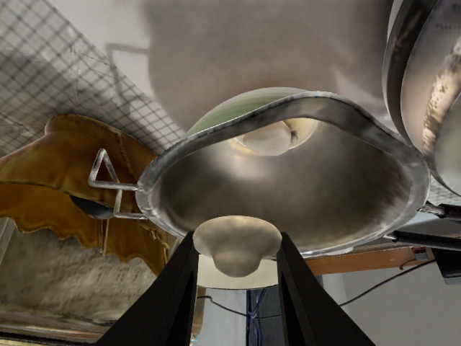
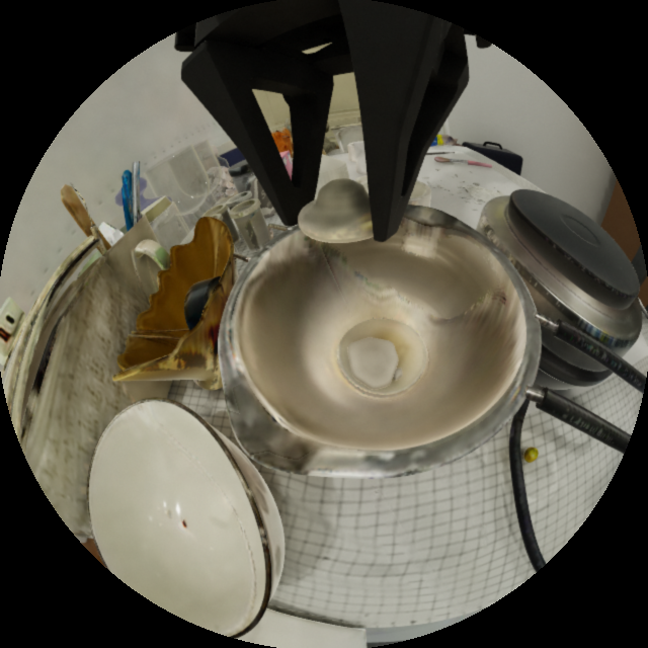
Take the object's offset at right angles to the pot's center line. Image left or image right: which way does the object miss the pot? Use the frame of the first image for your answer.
Image left

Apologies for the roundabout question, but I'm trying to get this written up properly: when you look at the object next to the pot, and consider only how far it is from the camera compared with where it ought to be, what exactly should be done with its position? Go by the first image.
Move it farther from the camera

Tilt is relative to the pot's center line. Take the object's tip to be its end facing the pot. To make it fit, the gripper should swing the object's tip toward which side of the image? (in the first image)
Right
